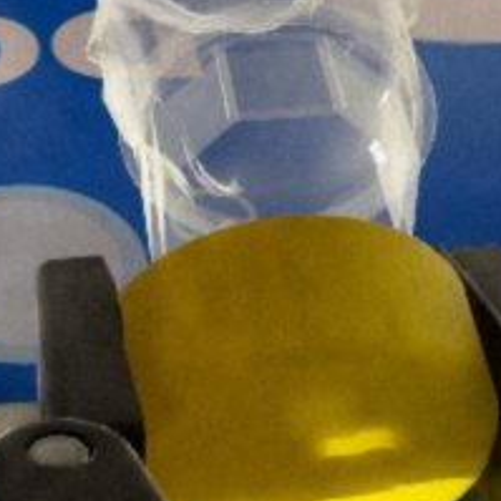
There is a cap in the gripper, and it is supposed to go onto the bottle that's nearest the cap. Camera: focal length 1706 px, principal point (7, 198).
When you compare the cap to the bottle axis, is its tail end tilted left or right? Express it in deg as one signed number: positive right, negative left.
0
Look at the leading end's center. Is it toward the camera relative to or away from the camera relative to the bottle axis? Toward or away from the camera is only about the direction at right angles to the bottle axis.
toward
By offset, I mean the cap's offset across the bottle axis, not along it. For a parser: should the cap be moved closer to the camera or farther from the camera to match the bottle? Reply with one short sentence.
It should be moved farther from the camera.
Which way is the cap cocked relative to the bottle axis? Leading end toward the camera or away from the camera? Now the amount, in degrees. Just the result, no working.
toward, 7 deg
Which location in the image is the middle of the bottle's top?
(283, 212)
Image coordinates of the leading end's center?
(282, 330)
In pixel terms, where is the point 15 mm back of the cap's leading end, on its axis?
(309, 461)
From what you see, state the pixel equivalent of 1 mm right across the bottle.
9.5
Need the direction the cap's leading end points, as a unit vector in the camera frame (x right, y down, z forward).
[-0.06, -0.74, 0.67]
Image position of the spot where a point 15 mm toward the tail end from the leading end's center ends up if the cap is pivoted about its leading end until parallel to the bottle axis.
(307, 450)
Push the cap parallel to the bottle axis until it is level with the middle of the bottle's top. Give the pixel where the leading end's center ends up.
(253, 191)
